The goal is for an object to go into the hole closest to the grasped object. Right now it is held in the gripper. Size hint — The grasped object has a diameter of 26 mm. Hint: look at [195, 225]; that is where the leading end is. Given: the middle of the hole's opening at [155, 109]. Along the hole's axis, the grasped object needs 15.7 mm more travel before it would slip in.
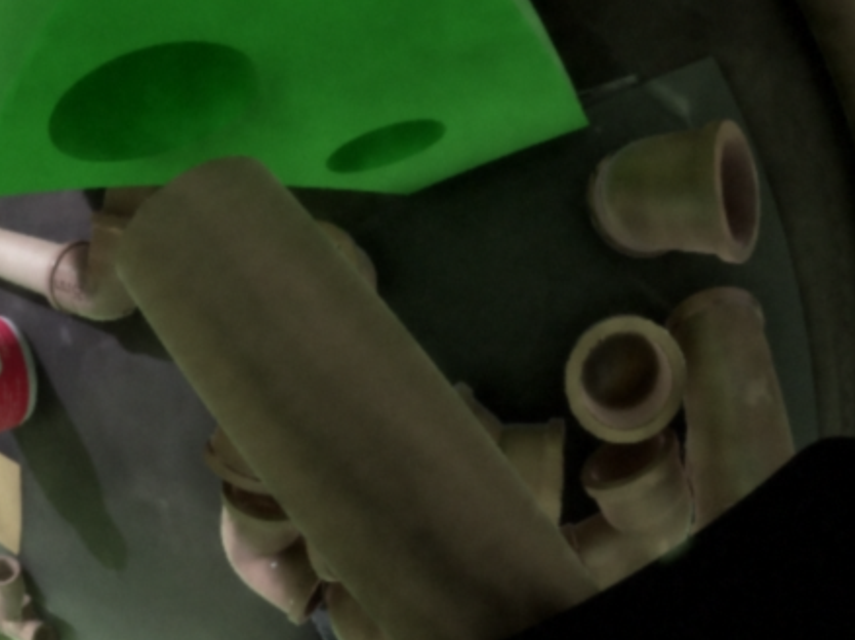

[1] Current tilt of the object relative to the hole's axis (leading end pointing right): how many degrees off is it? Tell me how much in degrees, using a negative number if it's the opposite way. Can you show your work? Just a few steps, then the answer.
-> Leading end at [195, 225]
50 mm back along its center line: [420, 516]
If it were straight, that would be at [305, 548]
The difference has a component of 107.8 px right
At about 7.19 px/mm, that's 107.8 / 7.19 = 15.0 mm
Its rear end leans asin(15.0 / 50) = 17° that way, so its leading end points left
Answer: -17
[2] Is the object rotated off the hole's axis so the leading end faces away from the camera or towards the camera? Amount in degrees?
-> away, 16 deg
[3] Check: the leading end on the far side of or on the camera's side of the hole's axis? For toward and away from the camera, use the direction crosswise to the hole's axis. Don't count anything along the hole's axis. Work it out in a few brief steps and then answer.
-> Leading end at [195, 225], hole at [155, 109]
Gap along the axis ≈ 15.7 mm
Pushed straight in, it lands at [169, 132]
Its miss has a component of 25.6 px away from the camera
Scale that way ≈ 3.19 px/mm
Offset = 25.6 / 3.19 = 8.0 mm
Answer: far side
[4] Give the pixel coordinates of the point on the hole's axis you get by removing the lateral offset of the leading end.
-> [183, 211]
